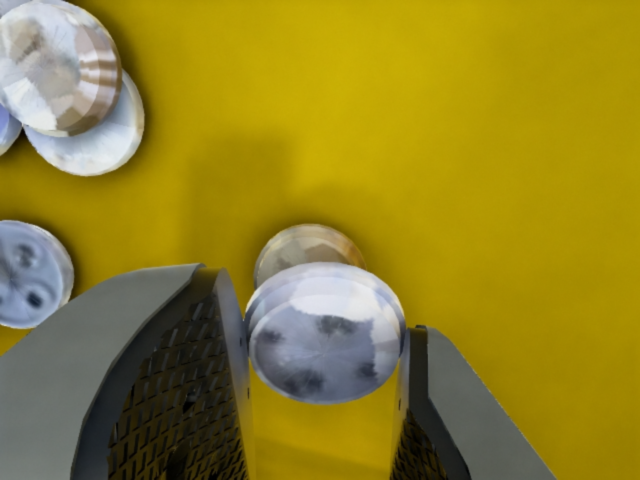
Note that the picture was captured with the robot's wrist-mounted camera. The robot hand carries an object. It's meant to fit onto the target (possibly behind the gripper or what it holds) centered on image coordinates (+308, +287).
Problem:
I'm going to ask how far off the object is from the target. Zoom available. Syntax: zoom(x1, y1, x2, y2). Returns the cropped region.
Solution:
zoom(150, 120, 490, 460)
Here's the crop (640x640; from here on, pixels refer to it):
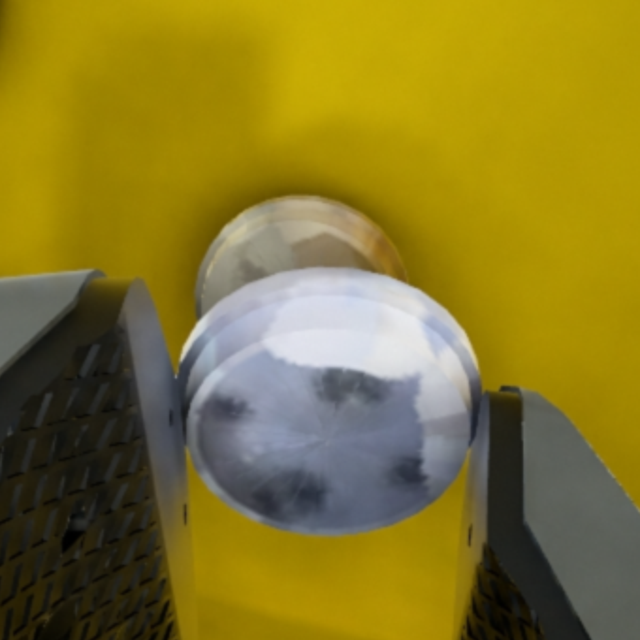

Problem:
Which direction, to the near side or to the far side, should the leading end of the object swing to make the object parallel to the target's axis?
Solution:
Far side

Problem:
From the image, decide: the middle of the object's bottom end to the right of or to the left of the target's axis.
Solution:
Right

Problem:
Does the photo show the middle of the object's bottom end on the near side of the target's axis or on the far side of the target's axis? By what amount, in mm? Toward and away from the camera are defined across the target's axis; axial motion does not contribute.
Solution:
5.6 mm to the near side

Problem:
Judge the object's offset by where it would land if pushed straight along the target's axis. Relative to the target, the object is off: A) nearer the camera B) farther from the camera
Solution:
A

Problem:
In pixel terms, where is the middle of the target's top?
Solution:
(298, 315)

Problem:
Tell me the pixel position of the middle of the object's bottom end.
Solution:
(327, 386)

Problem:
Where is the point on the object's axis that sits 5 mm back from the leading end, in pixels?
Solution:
(327, 427)

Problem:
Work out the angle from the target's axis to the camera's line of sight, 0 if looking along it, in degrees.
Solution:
22

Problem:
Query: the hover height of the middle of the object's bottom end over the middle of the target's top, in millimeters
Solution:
28.4

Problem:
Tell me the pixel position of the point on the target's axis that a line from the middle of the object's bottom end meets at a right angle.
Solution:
(265, 431)

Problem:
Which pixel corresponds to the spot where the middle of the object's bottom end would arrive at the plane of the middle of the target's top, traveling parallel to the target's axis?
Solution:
(345, 279)

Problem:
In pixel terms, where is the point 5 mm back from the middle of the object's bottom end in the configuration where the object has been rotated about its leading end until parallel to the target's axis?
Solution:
(323, 412)
